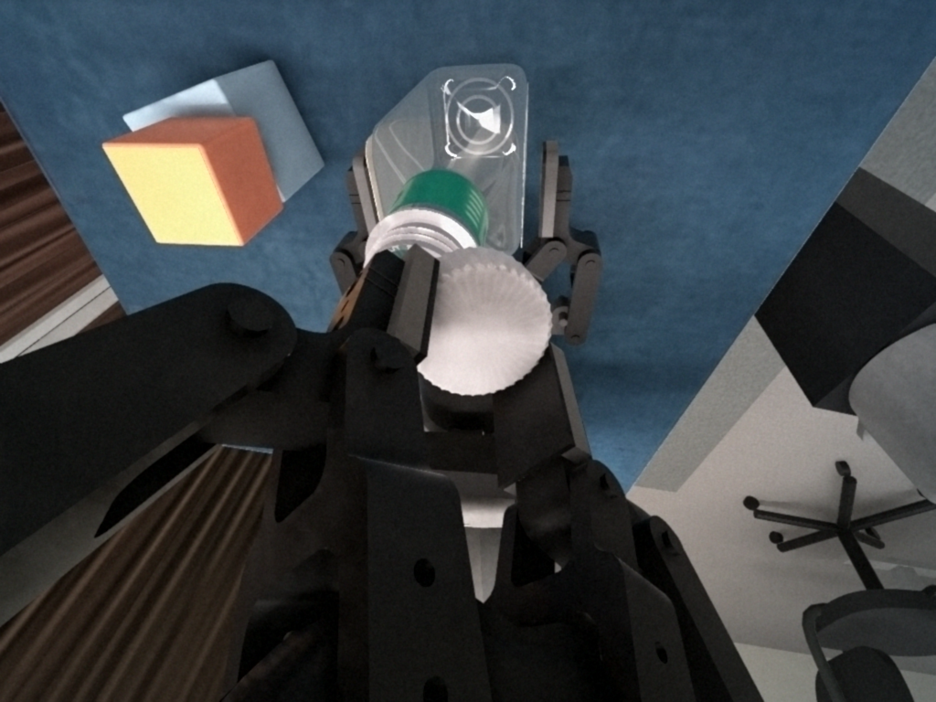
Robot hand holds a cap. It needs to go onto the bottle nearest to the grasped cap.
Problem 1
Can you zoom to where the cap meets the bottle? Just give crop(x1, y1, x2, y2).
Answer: crop(240, 110, 640, 510)
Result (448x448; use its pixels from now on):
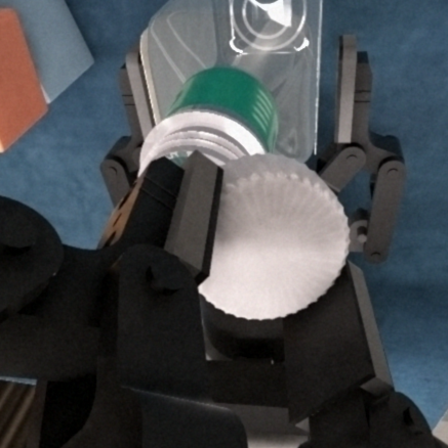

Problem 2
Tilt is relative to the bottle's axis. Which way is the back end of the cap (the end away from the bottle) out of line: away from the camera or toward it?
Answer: Toward it

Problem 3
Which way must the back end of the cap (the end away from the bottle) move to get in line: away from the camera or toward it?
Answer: Away from the camera

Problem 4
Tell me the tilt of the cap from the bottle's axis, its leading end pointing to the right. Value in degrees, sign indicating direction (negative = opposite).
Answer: -12

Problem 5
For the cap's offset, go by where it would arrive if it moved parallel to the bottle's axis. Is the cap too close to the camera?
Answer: Yes.

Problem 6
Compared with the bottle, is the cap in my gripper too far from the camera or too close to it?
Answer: It's too close to the camera.

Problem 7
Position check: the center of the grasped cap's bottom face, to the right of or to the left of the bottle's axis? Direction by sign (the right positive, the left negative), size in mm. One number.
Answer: 17
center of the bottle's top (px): [194, 203]
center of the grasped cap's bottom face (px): [259, 227]
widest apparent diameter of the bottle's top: 119 px
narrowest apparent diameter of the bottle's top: 93 px
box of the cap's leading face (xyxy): [182, 151, 333, 292]
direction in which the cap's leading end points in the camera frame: [-0.16, -0.48, 0.86]
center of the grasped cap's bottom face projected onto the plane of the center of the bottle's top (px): [263, 205]
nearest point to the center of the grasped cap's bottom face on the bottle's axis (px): [186, 225]
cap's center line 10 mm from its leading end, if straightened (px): [254, 254]
